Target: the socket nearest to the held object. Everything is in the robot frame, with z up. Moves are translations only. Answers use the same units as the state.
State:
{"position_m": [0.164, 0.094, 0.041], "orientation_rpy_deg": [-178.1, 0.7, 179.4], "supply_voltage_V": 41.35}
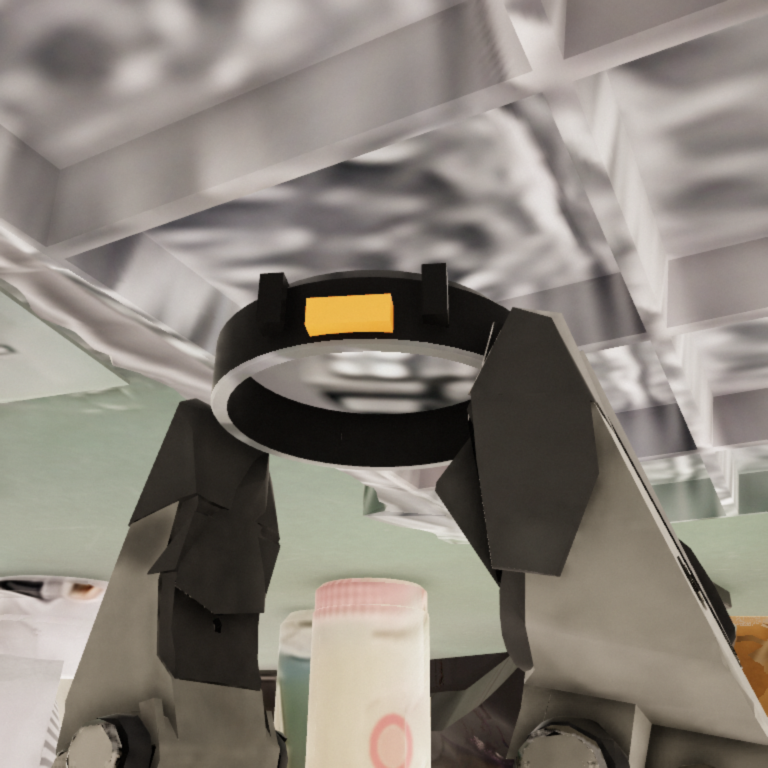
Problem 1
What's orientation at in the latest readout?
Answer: [-178.1, 0.7, 179.4]
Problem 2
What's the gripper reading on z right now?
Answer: 0.041 m
